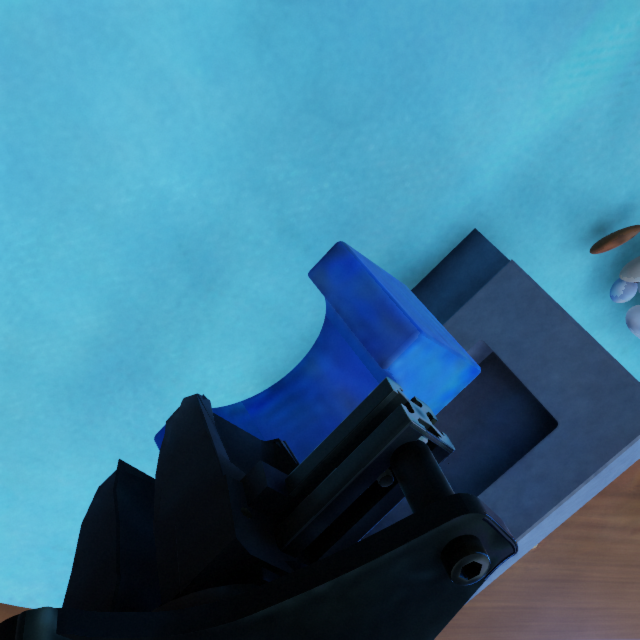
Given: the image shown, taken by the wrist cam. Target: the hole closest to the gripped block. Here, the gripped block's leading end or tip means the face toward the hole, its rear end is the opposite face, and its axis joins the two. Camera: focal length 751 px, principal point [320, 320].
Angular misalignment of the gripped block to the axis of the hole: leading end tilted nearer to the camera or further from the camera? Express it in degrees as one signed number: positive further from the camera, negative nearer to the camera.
-1

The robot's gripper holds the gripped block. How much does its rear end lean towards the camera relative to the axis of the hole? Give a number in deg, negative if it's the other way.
-1

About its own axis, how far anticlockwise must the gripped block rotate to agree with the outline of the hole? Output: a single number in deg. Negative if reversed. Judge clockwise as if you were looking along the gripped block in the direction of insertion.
-1
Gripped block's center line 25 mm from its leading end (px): [287, 392]
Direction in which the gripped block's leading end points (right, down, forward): [0.53, 0.30, 0.79]
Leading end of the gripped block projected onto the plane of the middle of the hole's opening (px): [420, 443]
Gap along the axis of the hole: 38.9 mm

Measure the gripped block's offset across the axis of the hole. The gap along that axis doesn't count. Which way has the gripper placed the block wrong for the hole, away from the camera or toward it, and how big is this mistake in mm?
Away from the camera, 4.4 mm.
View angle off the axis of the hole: 25 degrees
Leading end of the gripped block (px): [350, 416]
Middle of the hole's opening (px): [432, 457]

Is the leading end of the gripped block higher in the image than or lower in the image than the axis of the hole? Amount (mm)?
Higher, 2.5 mm

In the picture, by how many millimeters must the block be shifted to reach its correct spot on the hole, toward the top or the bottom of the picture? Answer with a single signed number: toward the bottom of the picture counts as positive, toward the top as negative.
+2.5 mm
